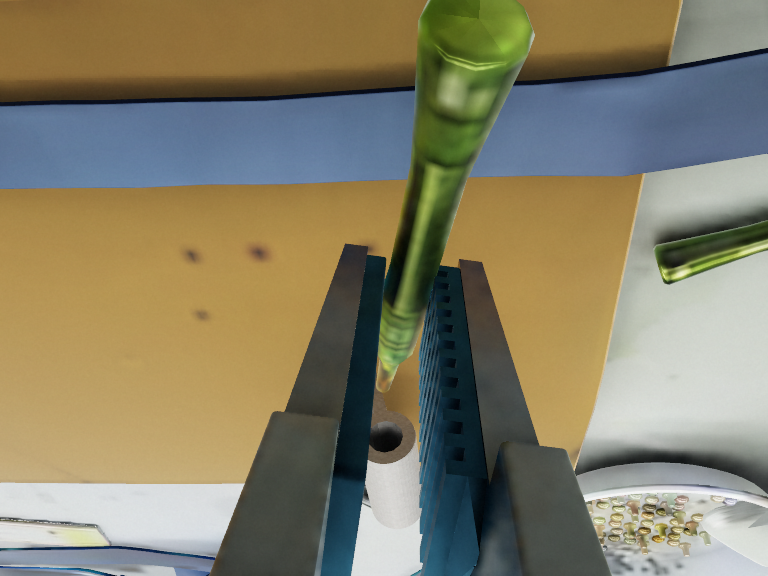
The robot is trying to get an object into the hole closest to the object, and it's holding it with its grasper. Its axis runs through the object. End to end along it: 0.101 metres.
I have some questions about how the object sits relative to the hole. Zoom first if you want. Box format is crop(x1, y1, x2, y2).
crop(250, 230, 530, 510)
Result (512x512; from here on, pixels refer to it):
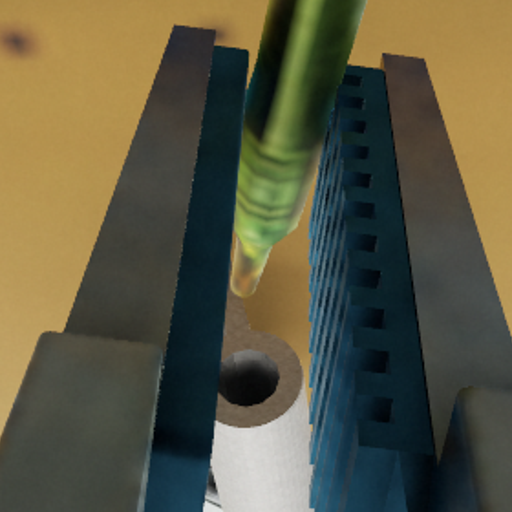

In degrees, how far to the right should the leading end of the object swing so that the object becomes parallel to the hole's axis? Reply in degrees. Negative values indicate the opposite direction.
8

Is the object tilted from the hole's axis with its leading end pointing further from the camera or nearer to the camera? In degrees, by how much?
17° further

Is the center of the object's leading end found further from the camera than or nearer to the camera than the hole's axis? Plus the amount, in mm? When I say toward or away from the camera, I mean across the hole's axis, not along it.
5 mm nearer

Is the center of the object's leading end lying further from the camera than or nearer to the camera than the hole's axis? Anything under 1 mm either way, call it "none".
Nearer

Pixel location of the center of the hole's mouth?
(247, 377)

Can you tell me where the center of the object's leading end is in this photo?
(243, 284)

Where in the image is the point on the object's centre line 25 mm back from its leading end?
(264, 205)

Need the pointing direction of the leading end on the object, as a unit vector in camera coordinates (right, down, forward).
[-0.08, 0.45, 0.89]

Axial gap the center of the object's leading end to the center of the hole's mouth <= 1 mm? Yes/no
No

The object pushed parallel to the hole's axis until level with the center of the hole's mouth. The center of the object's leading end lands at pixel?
(265, 407)
